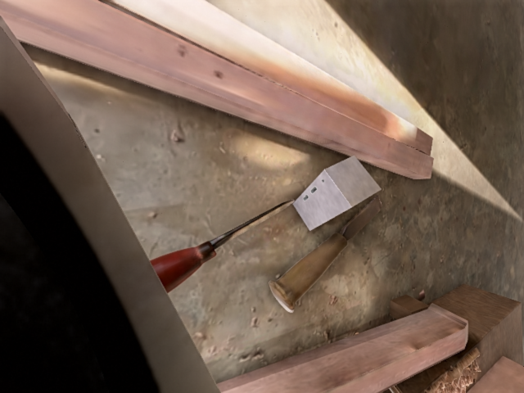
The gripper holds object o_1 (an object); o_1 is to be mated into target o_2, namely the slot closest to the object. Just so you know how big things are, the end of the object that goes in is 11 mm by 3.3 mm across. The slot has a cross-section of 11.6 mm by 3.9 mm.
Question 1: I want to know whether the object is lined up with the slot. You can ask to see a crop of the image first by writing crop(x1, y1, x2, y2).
crop(260, 140, 360, 240)
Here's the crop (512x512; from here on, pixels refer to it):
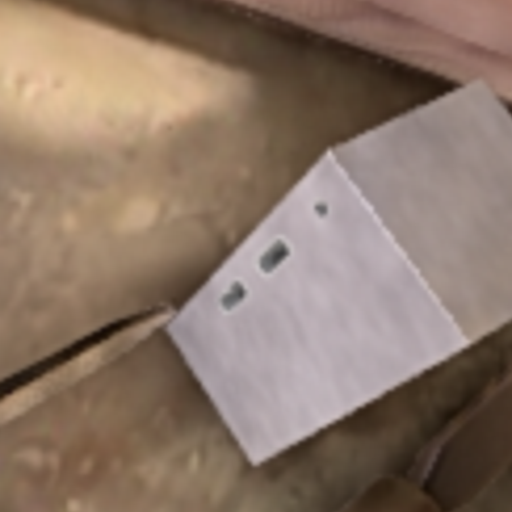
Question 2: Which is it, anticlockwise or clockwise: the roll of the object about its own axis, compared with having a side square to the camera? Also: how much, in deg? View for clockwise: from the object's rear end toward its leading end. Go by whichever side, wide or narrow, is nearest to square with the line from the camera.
Unclear from this view: somewhere between 3° anticlockwise and 35° anticlockwise. I'd look again from closer, or from another side.
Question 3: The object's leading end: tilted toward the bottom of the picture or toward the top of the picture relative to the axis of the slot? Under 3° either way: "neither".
neither
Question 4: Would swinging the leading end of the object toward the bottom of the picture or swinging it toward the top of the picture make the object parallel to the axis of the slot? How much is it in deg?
down, 1°
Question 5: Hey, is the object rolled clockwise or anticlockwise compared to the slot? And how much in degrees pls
Hard to tell from this view: probably between 1° anticlockwise and 32° anticlockwise. A closer look or another angle would help.
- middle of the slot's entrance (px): (272, 256)
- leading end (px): (173, 308)
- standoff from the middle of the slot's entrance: 25.8 mm
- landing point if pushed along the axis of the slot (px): (273, 256)
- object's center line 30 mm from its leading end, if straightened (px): (44, 373)
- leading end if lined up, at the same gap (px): (172, 308)
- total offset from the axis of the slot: 0.1 mm
